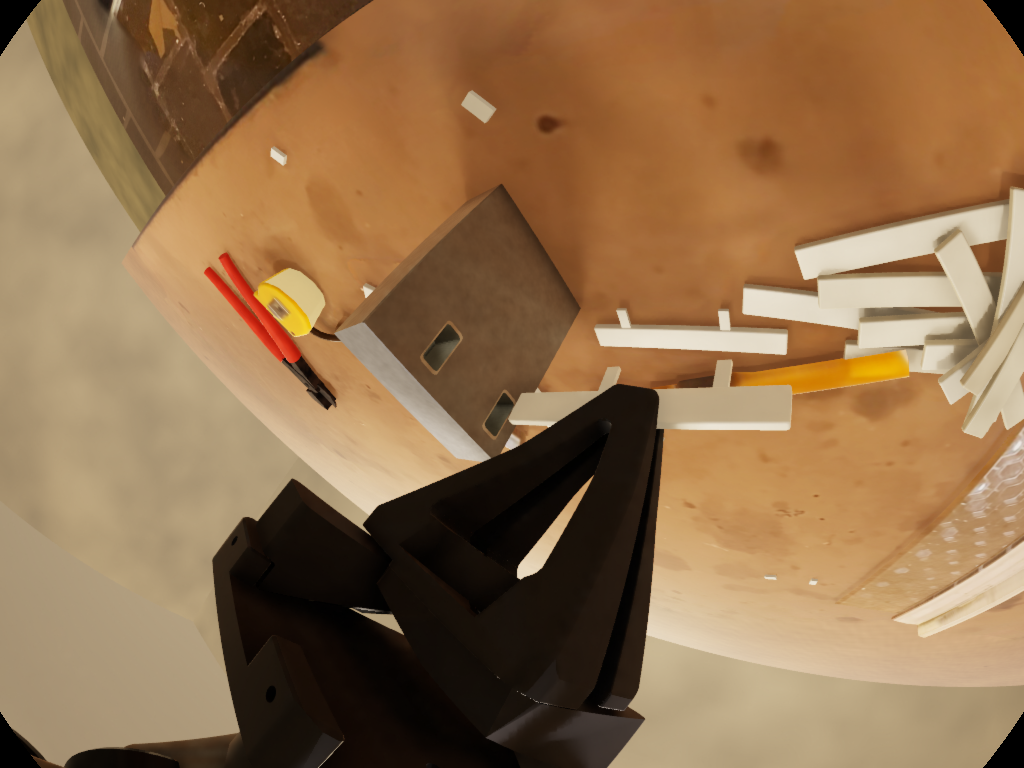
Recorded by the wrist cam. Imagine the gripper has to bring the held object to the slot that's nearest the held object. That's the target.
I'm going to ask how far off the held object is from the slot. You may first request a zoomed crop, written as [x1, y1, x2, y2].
[450, 350, 570, 470]
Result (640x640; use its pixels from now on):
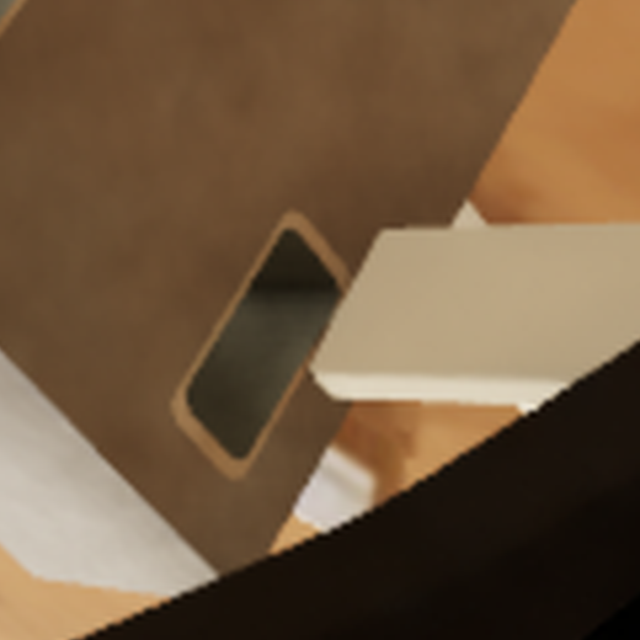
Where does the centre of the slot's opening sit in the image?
(265, 343)
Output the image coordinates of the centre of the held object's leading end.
(354, 312)
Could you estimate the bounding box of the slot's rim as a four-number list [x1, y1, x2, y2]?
[178, 219, 345, 469]
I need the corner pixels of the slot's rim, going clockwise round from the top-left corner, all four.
(288, 219), (345, 289), (241, 469), (178, 400)
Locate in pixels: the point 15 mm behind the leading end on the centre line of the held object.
(545, 313)
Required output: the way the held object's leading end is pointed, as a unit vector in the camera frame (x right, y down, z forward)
[-0.74, 0.03, 0.67]
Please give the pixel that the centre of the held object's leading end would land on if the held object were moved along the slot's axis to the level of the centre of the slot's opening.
(262, 312)
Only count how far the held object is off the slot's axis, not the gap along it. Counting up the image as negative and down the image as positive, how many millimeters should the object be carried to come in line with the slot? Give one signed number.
+2.0 mm
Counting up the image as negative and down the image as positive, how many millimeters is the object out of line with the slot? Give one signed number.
-2.0 mm
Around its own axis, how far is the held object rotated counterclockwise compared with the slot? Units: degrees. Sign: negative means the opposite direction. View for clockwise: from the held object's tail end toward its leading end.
2
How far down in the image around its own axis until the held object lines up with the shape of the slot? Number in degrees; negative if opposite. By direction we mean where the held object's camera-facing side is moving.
-2
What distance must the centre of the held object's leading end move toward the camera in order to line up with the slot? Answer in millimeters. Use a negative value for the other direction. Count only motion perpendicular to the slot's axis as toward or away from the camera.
-0.3
